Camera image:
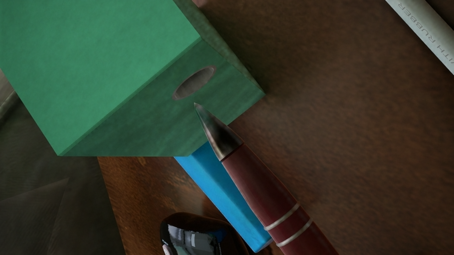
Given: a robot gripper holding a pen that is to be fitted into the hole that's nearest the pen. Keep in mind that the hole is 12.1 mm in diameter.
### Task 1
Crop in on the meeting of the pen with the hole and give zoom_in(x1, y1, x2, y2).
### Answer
zoom_in(110, 20, 300, 210)
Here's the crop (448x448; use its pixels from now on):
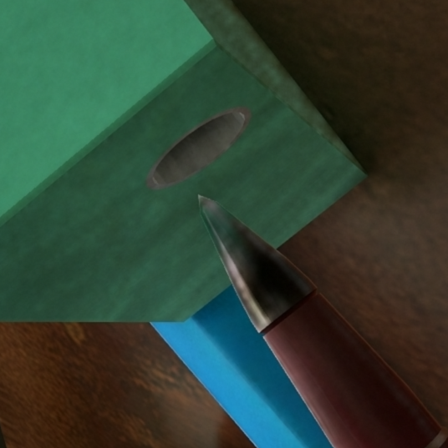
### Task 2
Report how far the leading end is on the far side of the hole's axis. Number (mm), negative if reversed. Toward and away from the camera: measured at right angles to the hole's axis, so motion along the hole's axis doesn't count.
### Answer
5
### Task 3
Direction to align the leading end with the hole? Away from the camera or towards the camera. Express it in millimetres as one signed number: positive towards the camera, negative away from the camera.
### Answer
5
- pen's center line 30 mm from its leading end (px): (364, 408)
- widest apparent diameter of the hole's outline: 113 px
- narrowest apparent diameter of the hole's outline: 34 px
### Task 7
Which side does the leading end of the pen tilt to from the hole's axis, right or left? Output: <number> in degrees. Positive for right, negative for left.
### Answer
-1
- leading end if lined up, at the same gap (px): (213, 168)
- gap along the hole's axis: 3 mm
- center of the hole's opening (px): (199, 149)
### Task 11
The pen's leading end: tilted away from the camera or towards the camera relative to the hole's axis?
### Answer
towards
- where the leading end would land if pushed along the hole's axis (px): (184, 175)
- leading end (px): (198, 194)
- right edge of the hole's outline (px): (244, 115)
